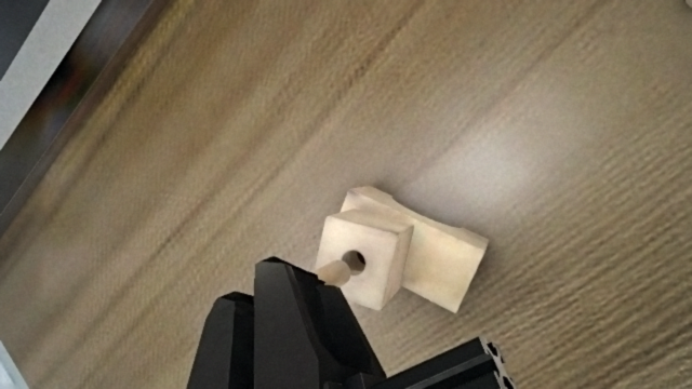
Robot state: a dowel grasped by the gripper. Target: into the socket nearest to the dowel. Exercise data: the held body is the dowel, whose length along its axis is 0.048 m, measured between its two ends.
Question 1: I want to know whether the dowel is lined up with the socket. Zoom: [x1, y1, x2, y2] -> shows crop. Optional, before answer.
[290, 190, 400, 300]
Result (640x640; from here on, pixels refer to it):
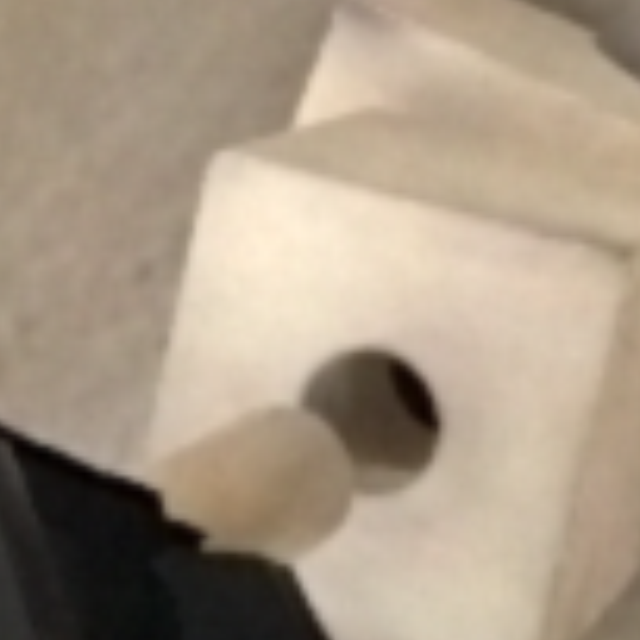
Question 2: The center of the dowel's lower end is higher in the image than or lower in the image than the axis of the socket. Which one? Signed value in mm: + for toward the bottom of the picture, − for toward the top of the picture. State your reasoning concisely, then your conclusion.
Leading end at x=286, y=476, socket at x=367, y=423
Gap along the axis ≈ 8.4 mm
Pushed straight in, it lands at x=333, y=447
Its miss has a component of 25.9 px toward the bottom of the picture
Scale that way ≈ 15.24 px/mm
Offset = 25.9 / 15.24 = 1.7 mm
Answer: 1.7
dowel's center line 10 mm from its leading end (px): x=223, y=515
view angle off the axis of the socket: 23°
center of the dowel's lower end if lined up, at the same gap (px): x=321, y=452
